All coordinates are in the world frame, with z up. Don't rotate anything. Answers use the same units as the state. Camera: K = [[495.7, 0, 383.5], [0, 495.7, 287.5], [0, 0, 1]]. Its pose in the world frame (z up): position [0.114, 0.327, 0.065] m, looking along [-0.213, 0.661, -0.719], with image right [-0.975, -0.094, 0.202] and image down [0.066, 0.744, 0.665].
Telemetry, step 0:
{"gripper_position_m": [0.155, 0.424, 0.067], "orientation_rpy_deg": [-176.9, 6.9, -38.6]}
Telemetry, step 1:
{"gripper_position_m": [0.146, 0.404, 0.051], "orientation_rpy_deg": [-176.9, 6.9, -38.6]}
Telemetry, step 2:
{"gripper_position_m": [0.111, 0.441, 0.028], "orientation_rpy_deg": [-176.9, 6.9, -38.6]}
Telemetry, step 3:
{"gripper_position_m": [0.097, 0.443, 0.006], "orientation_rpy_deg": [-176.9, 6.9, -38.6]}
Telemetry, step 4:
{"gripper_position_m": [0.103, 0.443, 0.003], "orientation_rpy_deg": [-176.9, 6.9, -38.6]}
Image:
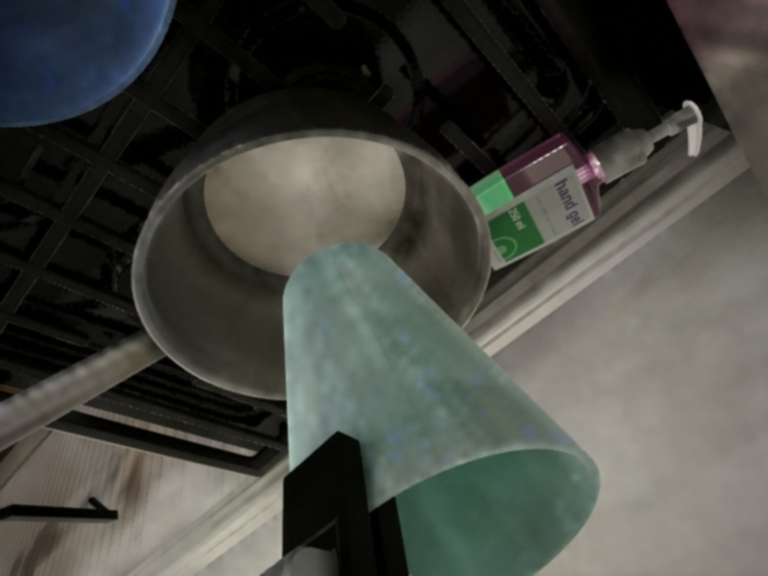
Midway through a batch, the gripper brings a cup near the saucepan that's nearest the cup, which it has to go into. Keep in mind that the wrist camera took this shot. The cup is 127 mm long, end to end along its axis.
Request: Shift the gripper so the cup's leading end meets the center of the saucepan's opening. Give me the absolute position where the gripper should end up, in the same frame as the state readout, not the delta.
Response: [0.107, 0.473, -0.027]

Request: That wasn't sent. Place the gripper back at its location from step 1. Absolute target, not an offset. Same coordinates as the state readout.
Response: [0.146, 0.404, 0.051]
